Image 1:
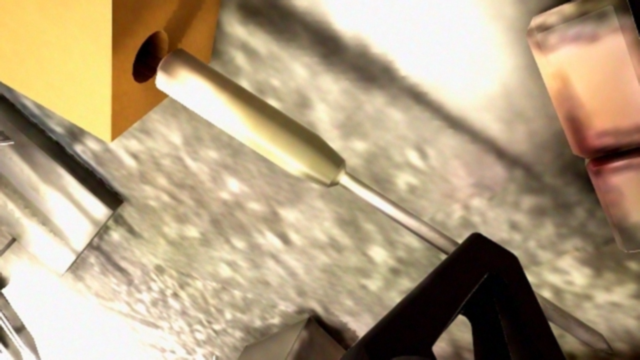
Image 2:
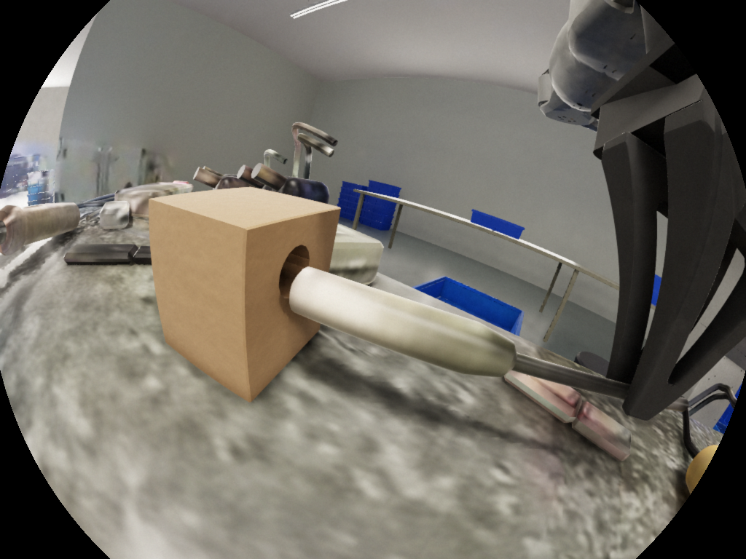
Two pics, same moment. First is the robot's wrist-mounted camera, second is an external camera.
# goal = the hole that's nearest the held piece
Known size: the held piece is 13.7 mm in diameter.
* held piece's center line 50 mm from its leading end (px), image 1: x=305, y=155
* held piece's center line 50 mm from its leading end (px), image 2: x=469, y=347
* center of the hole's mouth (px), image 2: x=295, y=272
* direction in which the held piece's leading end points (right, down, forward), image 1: [-0.84, -0.54, 0.07]
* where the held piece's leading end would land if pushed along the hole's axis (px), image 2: x=289, y=284
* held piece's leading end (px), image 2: x=297, y=287
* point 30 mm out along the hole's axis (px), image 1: x=239, y=106
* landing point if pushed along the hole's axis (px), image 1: x=156, y=60
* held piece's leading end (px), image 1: x=165, y=65
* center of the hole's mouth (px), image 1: x=150, y=57

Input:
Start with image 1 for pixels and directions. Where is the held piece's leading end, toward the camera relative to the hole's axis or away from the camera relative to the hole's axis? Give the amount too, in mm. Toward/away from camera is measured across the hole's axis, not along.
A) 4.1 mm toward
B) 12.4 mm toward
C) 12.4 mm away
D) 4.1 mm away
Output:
D

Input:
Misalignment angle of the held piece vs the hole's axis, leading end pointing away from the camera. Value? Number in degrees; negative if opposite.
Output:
0
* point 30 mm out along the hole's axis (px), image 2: x=390, y=306

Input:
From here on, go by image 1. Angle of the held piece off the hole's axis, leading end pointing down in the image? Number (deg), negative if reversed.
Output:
-4
